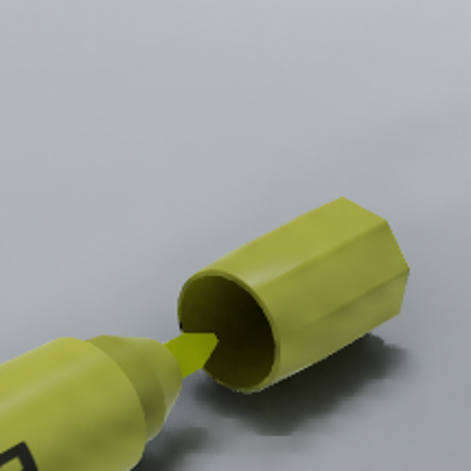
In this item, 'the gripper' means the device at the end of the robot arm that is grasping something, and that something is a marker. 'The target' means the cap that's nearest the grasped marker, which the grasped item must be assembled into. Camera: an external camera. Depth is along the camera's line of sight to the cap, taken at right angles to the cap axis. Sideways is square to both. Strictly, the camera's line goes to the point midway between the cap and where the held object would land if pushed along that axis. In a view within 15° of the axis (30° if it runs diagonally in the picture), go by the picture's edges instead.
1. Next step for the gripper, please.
It's lined up and straight, so guide it straight in.
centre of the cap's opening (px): [227, 332]
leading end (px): [206, 341]
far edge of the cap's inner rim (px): [191, 351]
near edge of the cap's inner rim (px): [264, 311]
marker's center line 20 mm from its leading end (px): [57, 424]
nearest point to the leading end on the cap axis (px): [210, 341]
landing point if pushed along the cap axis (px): [223, 332]
